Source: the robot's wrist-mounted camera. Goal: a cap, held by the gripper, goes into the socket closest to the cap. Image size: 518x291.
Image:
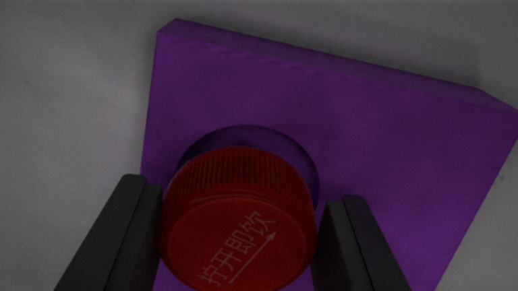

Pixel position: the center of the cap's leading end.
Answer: [238, 206]
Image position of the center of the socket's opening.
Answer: [246, 193]
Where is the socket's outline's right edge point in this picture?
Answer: [319, 195]
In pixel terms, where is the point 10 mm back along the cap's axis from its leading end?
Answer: [237, 241]
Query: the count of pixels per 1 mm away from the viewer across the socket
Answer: 3.6
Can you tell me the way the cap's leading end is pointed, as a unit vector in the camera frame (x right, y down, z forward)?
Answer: [-0.02, -0.52, 0.85]
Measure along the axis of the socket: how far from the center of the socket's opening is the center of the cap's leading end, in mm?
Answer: 12 mm
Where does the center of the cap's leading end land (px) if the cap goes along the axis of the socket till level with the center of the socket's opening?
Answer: [240, 176]
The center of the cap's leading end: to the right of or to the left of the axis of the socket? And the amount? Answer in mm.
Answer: 2 mm left
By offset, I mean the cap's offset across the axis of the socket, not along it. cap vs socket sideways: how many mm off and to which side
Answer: 2 mm, left
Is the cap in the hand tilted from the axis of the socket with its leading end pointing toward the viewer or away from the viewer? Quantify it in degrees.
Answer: 7 degrees toward
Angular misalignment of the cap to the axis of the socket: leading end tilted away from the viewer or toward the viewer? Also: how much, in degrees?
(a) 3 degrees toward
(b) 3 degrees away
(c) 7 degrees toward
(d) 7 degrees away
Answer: c
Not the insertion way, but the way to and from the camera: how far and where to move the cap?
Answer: 4 mm farther from the camera
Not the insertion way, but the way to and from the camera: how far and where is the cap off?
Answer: 4 mm too close to the camera
